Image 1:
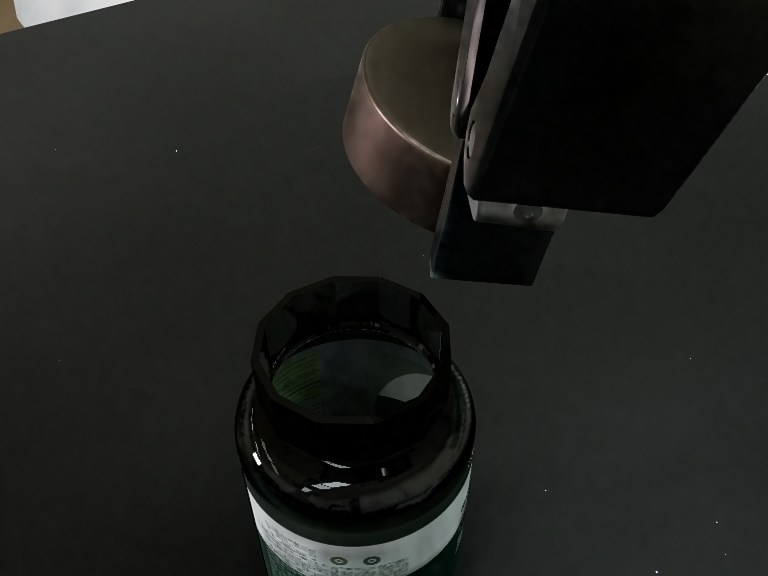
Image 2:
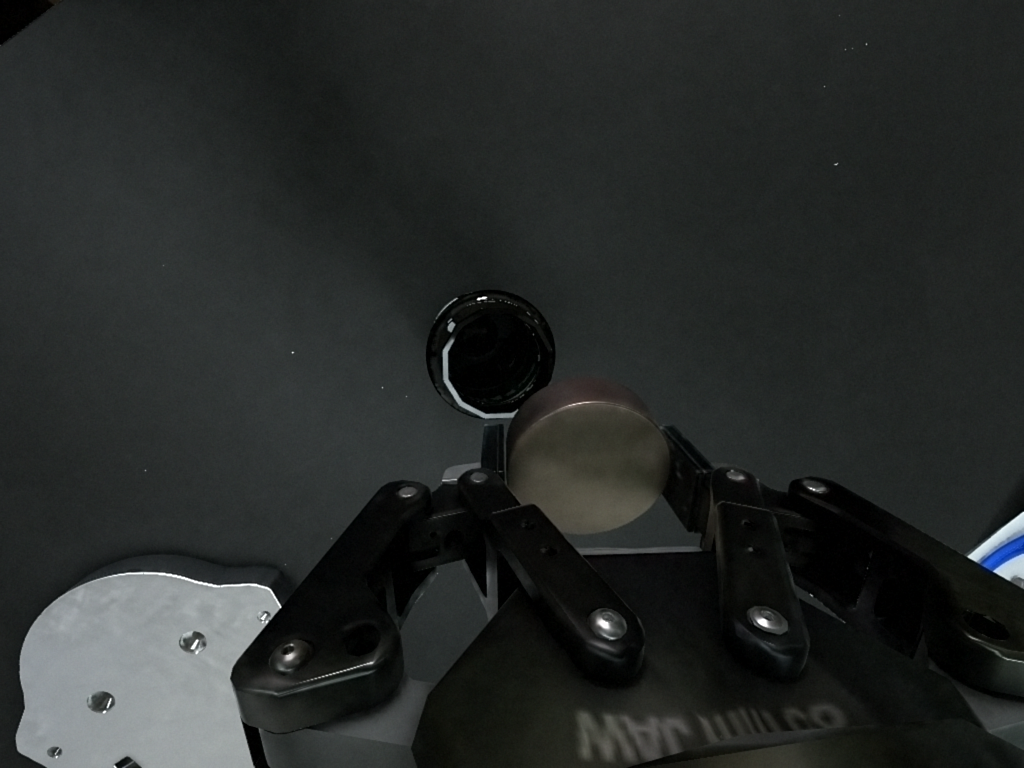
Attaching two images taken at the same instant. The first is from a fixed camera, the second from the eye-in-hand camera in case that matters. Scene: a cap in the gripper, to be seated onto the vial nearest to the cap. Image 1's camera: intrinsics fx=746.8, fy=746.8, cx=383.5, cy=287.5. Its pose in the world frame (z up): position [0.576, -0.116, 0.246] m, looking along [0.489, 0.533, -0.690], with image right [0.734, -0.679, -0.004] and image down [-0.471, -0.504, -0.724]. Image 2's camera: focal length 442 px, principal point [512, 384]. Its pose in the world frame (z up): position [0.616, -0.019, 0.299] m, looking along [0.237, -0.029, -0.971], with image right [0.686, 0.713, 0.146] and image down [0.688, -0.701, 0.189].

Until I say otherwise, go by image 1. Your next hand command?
Tilt the cap's tail end 16 deg left and 7 deg away from the camera, pivoting on its leading end. Move the cap 23.9 mm left and 25.8 mm toward the camera. Then slide it straight on.
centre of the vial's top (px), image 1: [351, 342]
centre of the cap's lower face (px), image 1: [457, 155]
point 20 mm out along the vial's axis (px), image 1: [348, 281]
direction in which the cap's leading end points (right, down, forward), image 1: [-0.27, 0.61, 0.75]
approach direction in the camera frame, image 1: [0.00, 0.72, 0.69]
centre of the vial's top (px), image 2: [498, 364]
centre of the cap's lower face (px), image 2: [580, 443]
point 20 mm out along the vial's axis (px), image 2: [504, 372]
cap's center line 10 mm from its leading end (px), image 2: [584, 459]
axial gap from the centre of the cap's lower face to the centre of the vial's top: 36.0 mm
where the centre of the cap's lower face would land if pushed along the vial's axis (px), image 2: [556, 417]
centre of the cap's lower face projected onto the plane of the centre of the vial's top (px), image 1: [448, 271]
